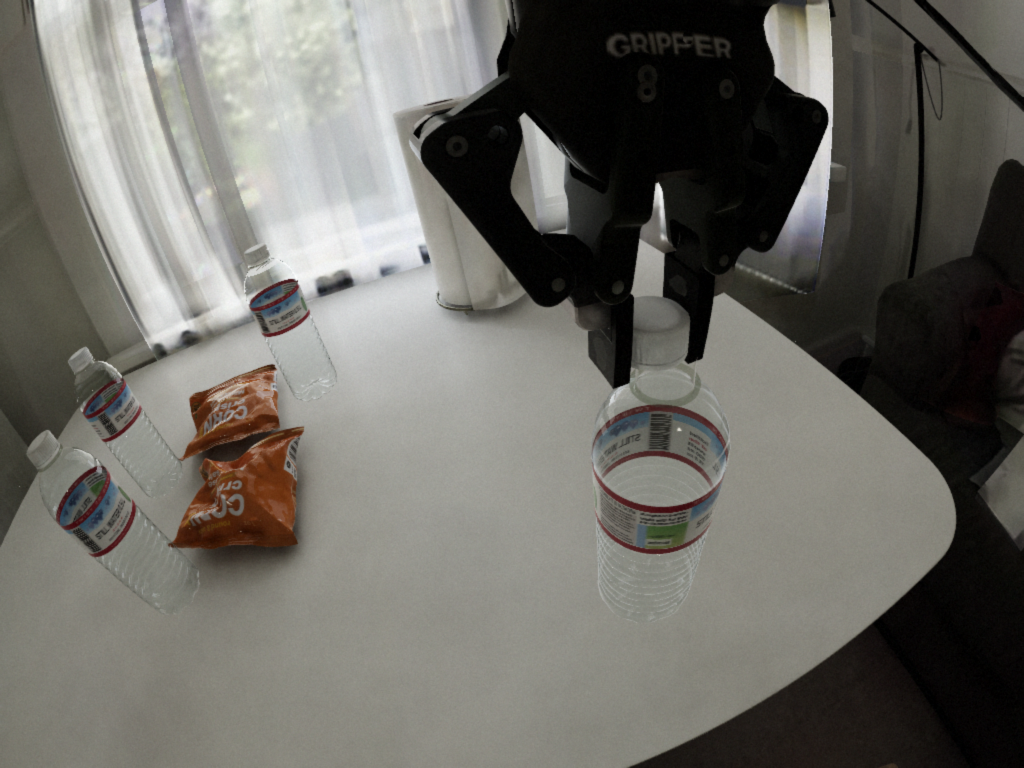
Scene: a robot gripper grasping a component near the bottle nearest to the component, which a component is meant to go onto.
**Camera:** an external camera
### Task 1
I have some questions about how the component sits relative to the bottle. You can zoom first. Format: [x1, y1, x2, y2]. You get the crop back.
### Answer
[550, 230, 760, 440]
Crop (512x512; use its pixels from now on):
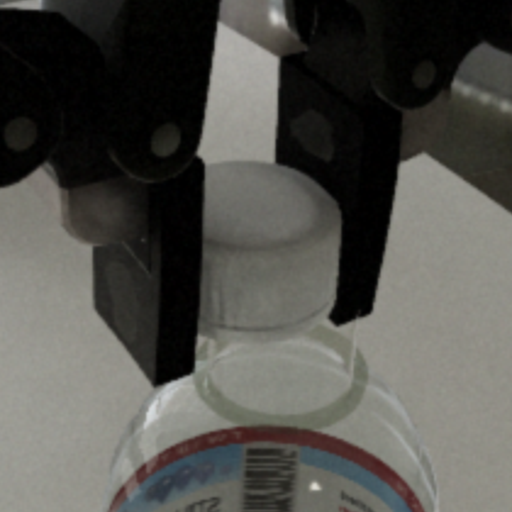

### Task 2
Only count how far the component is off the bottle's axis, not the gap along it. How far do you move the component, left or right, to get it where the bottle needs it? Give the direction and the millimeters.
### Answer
6.3 mm right

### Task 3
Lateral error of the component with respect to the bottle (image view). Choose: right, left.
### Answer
Left

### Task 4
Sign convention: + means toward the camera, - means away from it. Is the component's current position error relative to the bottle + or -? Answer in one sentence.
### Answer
The error is +.

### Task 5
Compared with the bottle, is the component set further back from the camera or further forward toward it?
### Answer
Further forward

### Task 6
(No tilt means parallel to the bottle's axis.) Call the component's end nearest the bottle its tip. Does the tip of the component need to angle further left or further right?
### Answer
Further right

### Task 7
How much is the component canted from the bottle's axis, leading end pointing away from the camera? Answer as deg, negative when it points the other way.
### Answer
1.8

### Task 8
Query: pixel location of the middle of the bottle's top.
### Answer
(280, 367)

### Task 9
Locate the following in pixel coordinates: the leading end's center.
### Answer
(244, 285)

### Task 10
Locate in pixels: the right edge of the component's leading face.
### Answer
(336, 292)

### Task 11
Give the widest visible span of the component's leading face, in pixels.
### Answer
183 px

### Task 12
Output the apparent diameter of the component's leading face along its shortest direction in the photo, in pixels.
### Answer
109 px

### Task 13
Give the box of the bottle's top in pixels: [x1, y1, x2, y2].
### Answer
[192, 315, 367, 426]

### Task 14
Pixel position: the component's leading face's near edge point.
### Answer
(241, 344)

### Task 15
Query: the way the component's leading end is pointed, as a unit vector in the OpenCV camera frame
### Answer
[0.14, 0.76, 0.64]

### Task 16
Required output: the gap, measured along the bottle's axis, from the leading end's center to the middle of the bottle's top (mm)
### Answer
18.6 mm

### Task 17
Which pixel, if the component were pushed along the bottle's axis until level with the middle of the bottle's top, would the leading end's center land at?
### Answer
(242, 380)
